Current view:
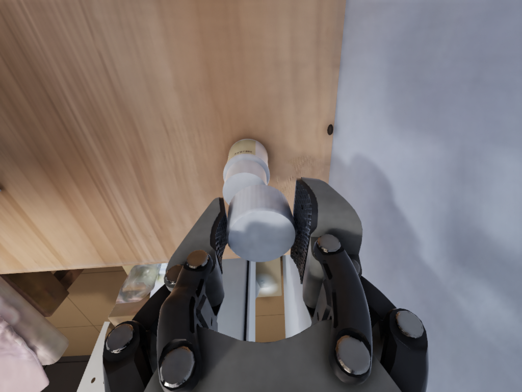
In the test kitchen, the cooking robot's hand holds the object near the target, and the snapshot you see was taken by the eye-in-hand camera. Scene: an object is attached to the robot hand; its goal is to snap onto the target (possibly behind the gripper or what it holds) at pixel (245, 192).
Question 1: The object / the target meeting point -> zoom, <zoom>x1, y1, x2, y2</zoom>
<zoom>210, 130, 320, 240</zoom>
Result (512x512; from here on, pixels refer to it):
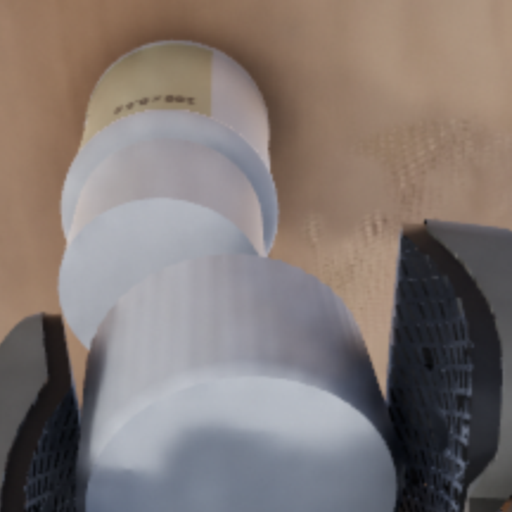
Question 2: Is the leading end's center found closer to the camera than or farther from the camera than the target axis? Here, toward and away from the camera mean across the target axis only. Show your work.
Leading end at (227, 378), target at (163, 293)
Gap along the axis ≈ 26.8 mm
Pushed straight on, it lands at (226, 275)
Its miss has a component of 20.4 px closer to the camera
Scale that way ≈ 5.67 px/mm
Offset = 20.4 / 5.67 = 3.6 mm
So: closer
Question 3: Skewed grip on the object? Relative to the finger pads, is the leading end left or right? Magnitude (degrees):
left, 3 degrees
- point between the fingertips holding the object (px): (229, 323)
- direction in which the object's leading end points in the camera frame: [-0.08, -0.51, 0.85]
